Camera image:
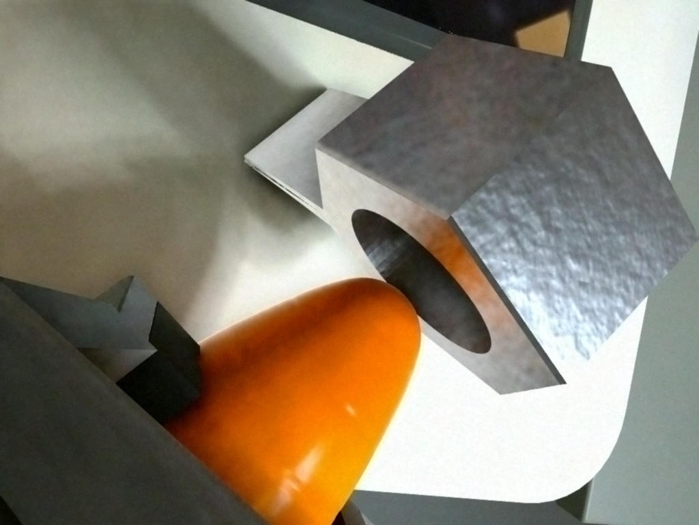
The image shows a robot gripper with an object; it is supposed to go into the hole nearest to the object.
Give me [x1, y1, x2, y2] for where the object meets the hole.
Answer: [170, 120, 550, 500]
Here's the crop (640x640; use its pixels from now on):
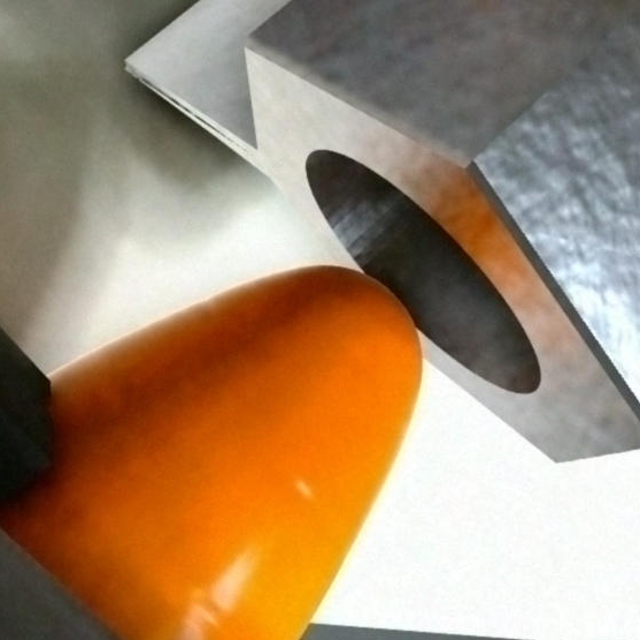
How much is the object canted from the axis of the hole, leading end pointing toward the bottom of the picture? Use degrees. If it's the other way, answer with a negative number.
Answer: 0
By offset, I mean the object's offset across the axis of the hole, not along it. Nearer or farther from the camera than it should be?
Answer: farther
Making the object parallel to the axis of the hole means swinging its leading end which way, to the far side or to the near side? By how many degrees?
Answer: far side, 1°
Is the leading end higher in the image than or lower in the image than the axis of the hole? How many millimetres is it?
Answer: lower, 0.3 mm
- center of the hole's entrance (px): [414, 274]
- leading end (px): [393, 298]
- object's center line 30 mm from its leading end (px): [163, 512]
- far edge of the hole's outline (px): [388, 299]
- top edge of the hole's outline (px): [306, 160]
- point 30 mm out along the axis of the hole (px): [163, 512]
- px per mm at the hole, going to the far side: 3.0
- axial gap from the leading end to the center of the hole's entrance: 1.0 mm
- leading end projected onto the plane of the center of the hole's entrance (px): [401, 291]
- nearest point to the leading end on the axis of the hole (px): [406, 282]
